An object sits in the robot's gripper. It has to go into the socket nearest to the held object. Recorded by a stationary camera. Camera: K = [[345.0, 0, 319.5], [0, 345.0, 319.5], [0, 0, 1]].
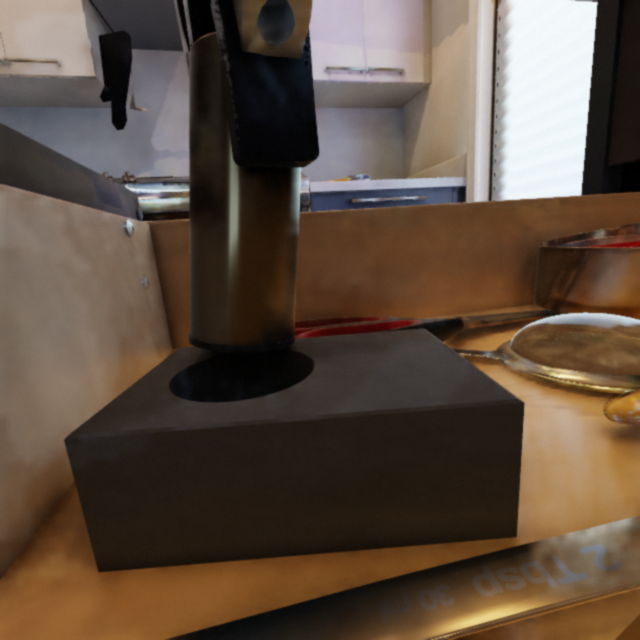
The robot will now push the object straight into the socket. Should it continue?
No. Tilt the object's back end 8° left, pivoting on its leading end. Move the object 17.4 mm toward the camera. Then slide it straight in.
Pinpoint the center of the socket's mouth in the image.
(244, 370)
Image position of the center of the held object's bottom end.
(243, 339)
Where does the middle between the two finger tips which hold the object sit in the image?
(262, 181)
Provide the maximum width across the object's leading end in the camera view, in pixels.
107 px
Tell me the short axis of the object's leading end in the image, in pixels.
23 px
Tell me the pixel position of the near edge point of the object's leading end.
(245, 352)
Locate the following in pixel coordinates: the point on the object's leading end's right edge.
(294, 339)
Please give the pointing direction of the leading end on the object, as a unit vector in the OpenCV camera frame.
[-0.05, 0.99, 0.15]
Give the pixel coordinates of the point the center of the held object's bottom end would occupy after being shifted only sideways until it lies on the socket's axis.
(242, 355)
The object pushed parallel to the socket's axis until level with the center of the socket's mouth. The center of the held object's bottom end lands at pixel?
(245, 352)
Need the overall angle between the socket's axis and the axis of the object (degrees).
8°
